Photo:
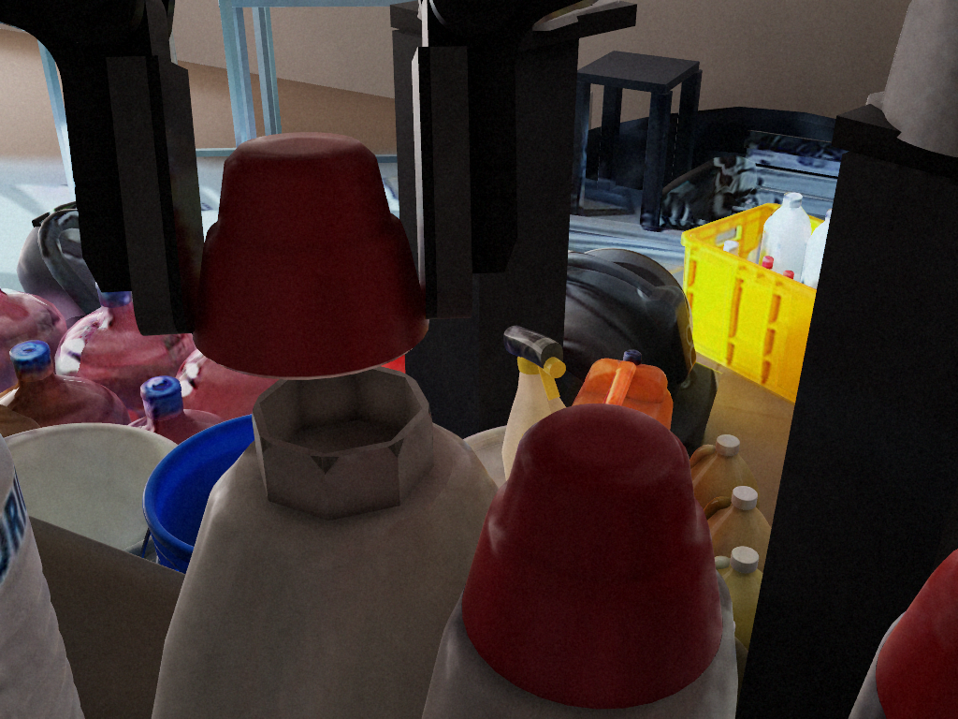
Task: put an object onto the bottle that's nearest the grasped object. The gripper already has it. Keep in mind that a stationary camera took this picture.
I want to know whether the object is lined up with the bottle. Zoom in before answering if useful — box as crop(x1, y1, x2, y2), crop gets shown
crop(210, 150, 650, 590)
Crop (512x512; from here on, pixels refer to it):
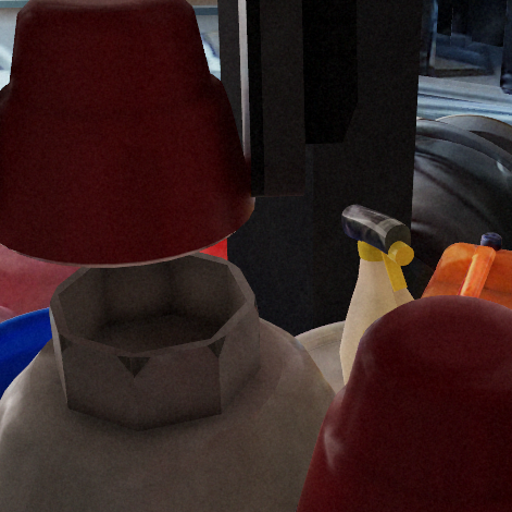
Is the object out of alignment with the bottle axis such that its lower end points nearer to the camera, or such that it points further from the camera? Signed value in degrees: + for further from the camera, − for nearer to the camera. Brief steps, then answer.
If it were straight, the object would be seen about 62° from end-on
It's seen about 67° from end-on
Its top leans 67 - 62 = 5° further from the camera, so its lower end points nearer to the camera
Answer: -5
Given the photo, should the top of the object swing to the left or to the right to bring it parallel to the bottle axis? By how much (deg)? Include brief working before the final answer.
Lower end at [120, 211]
20 mm back along its center line: [109, 61]
If it were straight, that would be at [107, 66]
The difference has a component of 2.4 px to the right
At about 8.31 px/mm, that's 2.4 / 8.31 = 0.3 mm
Its top leans asin(0.3 / 20) = 1° that way, so its lower end points to the left
Answer: left, 1°
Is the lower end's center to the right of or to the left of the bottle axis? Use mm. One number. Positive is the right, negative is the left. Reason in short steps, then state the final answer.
Lower end at [120, 211], bottle at [152, 297]
Gap along the axis ≈ 13.4 mm
Pushed straight on, it lands at [128, 297]
Its miss has a component of 24.7 px to the left
Scale that way ≈ 7.46 px/mm
Offset = 24.7 / 7.46 = 3.3 mm
Answer: -3.3
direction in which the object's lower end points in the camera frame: [0.00, 0.90, 0.43]
